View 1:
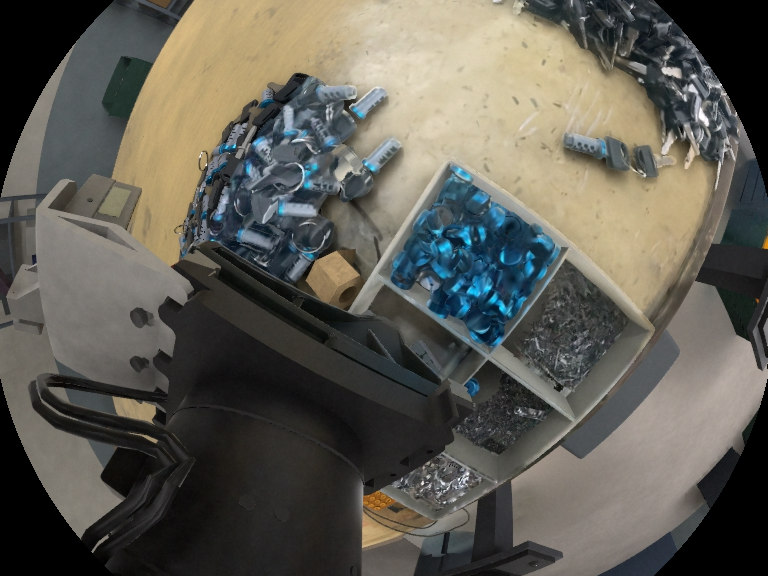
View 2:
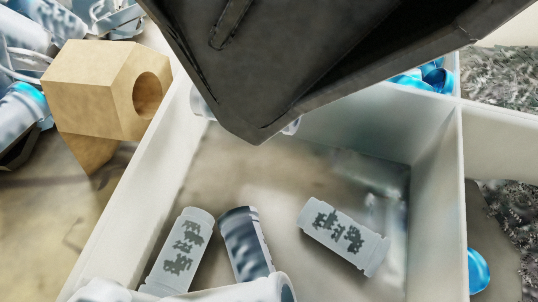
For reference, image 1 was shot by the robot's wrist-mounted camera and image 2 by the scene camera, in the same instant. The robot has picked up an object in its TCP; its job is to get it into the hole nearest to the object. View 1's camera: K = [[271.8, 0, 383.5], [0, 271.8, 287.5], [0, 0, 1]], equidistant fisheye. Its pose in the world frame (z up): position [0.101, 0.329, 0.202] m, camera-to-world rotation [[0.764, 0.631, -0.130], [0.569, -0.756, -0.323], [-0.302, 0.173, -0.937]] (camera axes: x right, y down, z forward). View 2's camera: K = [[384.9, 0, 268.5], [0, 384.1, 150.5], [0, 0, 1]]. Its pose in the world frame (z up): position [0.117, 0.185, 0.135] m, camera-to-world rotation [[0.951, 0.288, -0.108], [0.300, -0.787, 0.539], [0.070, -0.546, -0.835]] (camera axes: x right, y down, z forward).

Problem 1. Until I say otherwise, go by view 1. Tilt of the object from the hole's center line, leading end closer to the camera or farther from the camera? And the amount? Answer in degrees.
closer, 2°

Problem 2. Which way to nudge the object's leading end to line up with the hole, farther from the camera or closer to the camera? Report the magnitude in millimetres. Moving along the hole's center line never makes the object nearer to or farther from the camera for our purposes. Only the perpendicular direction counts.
farther, 2.0 mm

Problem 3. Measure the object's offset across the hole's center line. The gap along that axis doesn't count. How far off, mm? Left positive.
1.9 mm

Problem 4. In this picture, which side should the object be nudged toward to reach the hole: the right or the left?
It should be nudged toward the right.
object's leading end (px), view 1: (363, 316)
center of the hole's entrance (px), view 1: (347, 294)
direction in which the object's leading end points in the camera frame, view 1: [-0.66, -0.67, 0.35]
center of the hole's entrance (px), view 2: (148, 95)
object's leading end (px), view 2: (199, 96)
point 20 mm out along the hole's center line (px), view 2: (203, 101)
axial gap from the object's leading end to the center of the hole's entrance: 19.9 mm
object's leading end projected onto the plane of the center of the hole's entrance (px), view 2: (143, 91)
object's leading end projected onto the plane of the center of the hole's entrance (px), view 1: (344, 295)
